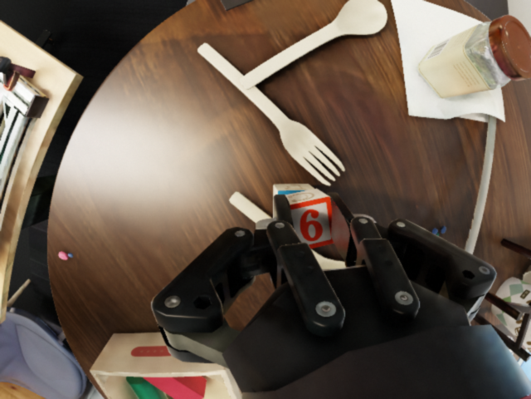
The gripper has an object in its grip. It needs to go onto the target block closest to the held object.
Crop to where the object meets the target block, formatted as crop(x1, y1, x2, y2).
crop(260, 160, 360, 260)
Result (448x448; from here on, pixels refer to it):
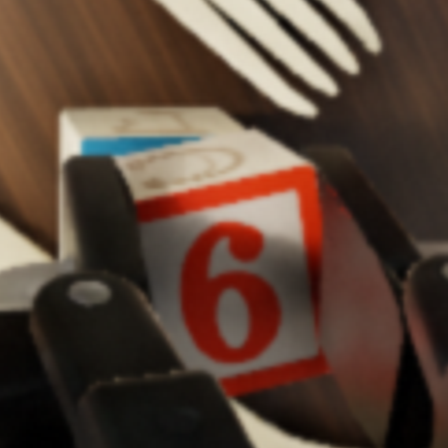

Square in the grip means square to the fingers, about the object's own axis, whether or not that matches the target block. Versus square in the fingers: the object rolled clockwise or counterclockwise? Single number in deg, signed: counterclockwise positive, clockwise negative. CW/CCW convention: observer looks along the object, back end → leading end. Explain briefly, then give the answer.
Across its leading end, its midline runs from x=92, y=256 to x=271, y=218
Square in the fingers, that would run from x=91, y=240 to x=272, y=234
So it's rolled about 10° counterclockwise
Answer: +10

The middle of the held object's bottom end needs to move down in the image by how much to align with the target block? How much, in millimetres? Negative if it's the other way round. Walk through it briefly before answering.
Leading end at x=183, y=237, target block at x=168, y=225
Gap along the axis ≈ 4.5 mm
Pushed straight on, it lands at x=177, y=230
Its miss has a component of 5.9 px down in the image
Scale that way ≈ 6.17 px/mm
Offset = 5.9 / 6.17 = 1.0 mm
Answer: -1.0

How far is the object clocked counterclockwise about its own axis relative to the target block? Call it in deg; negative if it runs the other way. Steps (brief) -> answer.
Across its leading end, its midline runs from x=92, y=256 to x=271, y=218
Matched to the target block, that would run from x=91, y=240 to x=272, y=234
So it's rolled about 11° counterclockwise
Answer: +11
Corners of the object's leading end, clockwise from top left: x=74, y=164, x=256, y=126, x=284, y=306, x=109, y=344
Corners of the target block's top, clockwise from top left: x=75, y=138, x=261, y=134, x=256, y=307, x=76, y=314
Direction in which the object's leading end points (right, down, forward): [-0.05, -0.20, 0.98]
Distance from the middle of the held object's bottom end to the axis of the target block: 1.8 mm
